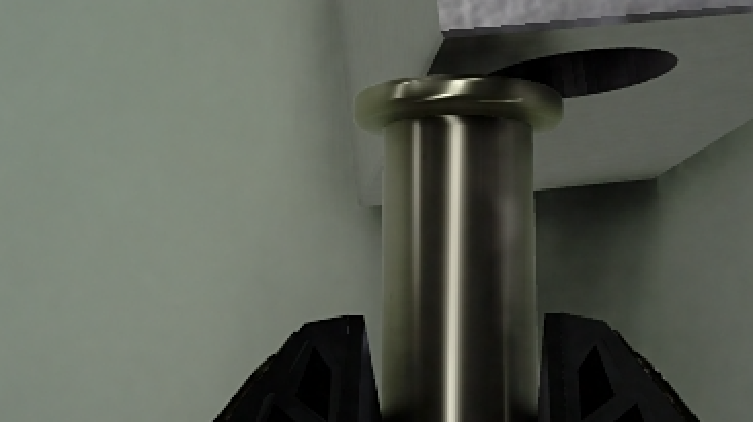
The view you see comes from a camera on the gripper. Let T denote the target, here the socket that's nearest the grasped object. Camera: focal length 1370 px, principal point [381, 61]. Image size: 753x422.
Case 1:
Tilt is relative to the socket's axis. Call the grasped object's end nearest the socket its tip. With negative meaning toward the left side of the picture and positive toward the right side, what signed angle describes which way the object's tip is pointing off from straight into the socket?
+7°
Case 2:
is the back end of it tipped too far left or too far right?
left
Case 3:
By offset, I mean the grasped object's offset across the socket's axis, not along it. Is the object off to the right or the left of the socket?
It's off to the left.
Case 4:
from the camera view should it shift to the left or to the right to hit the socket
to the right
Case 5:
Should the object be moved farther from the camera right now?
Yes
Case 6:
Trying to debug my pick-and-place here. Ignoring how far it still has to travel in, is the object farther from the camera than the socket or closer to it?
Closer
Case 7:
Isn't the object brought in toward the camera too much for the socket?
Yes
